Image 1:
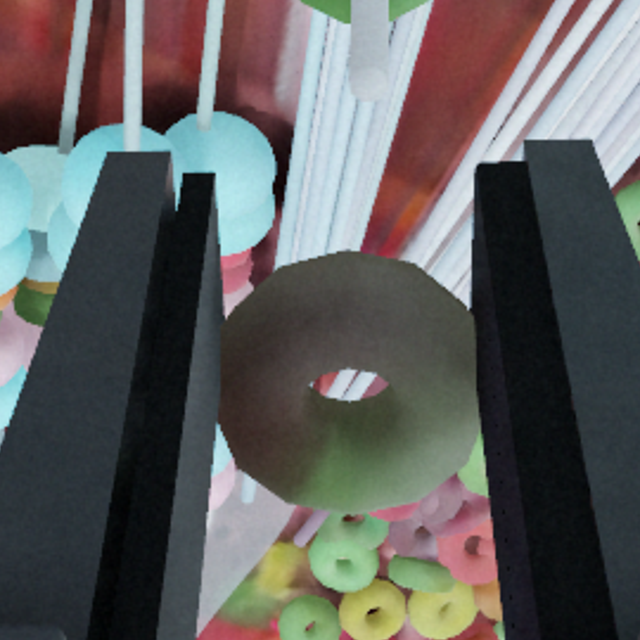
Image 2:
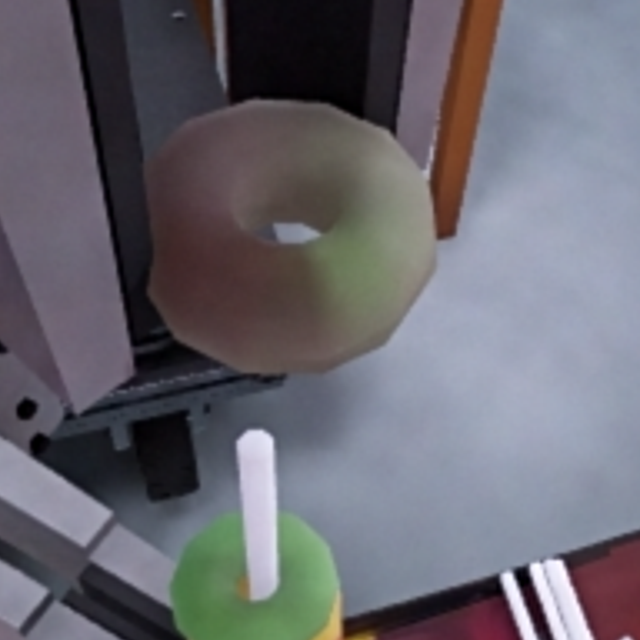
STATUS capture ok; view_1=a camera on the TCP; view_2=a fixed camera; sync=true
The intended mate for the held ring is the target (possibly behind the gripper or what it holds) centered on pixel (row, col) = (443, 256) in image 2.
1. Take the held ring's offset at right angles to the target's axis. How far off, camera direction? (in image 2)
4.8 mm too close to the camera.

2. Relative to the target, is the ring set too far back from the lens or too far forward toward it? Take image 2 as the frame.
Too far forward toward the lens, 4.8 mm.

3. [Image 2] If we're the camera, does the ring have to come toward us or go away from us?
away from us

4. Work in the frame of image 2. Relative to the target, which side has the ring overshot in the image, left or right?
Right

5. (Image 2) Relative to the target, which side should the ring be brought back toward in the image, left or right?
Left

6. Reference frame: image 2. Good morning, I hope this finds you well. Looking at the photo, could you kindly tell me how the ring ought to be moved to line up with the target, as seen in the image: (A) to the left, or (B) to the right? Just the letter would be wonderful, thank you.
A
